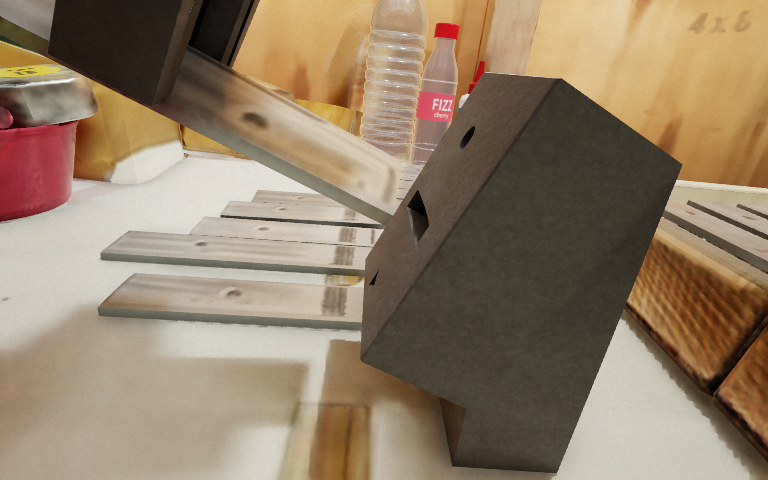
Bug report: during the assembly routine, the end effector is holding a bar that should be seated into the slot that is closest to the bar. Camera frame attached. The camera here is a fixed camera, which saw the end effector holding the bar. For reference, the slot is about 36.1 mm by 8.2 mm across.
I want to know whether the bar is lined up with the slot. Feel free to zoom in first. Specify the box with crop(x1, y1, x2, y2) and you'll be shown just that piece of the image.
crop(100, 20, 450, 370)
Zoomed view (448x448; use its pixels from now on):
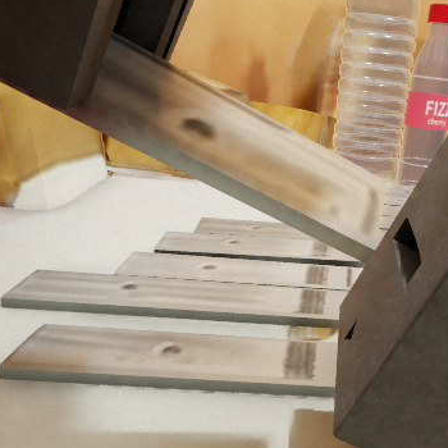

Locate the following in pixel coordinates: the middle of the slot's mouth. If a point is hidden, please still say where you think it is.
[405, 248]

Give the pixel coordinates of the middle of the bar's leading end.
[377, 218]

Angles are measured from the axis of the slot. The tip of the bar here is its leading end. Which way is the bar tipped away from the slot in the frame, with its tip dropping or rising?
rising

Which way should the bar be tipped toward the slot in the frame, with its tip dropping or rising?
dropping

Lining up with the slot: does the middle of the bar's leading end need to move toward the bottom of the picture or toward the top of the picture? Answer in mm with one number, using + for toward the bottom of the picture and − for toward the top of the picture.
3.2

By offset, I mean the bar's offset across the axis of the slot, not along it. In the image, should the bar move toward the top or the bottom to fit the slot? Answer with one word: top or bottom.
bottom

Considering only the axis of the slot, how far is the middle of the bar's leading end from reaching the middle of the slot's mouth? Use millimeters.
9.6 mm

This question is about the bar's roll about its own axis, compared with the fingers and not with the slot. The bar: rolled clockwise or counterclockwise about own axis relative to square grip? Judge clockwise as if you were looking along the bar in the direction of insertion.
clockwise

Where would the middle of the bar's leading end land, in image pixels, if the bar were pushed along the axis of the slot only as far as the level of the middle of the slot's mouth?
[408, 236]

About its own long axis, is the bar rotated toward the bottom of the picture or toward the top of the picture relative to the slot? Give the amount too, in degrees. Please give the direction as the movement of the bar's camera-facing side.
18° down

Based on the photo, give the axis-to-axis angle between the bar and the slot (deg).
2

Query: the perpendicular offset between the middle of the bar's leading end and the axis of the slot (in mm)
4.9
